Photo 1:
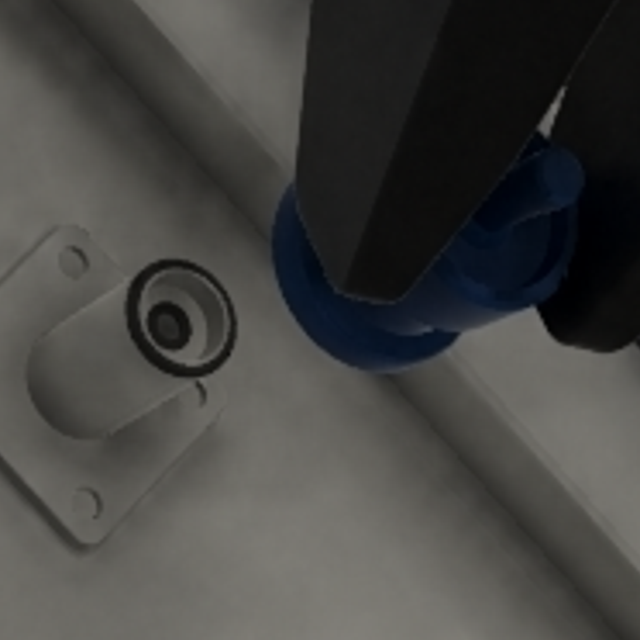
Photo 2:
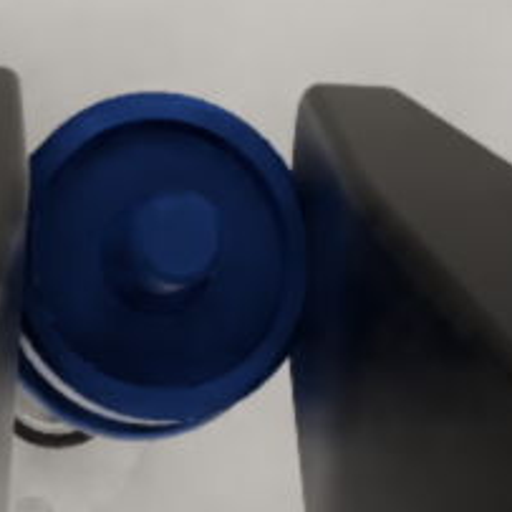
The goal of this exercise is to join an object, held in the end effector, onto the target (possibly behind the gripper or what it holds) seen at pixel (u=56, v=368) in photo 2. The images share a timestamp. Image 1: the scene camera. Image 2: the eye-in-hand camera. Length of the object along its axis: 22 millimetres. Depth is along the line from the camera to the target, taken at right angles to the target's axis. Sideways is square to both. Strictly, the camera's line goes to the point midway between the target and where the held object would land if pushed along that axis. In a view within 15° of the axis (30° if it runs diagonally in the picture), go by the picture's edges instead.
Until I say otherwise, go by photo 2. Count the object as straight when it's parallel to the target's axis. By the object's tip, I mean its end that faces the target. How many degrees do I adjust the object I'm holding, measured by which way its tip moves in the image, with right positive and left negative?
-3°
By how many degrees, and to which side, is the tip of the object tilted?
3° to the right
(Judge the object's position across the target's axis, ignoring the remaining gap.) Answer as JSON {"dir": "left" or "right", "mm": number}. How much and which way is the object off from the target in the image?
{"dir": "right", "mm": 0.6}
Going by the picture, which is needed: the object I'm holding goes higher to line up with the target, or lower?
lower
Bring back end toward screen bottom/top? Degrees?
Toward screen bottom, 3°
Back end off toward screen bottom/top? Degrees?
Toward screen top, 3°
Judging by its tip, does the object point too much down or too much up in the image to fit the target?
down
